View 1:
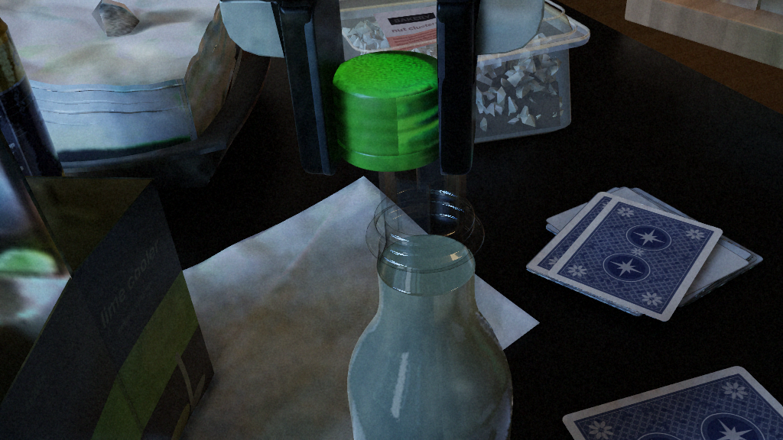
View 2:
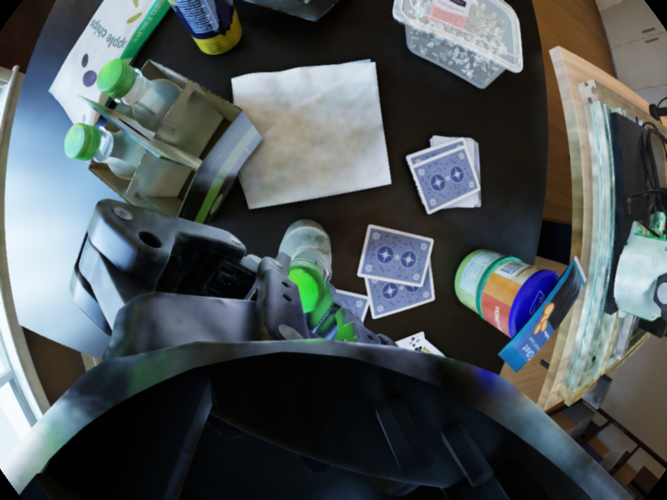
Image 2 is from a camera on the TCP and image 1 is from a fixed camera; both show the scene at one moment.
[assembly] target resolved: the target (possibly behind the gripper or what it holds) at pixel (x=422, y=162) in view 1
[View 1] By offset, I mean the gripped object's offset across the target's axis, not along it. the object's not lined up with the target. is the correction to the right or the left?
to the right
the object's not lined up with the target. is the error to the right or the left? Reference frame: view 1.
to the left
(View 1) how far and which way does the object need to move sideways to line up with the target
6 mm right
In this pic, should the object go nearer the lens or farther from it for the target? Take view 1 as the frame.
Farther
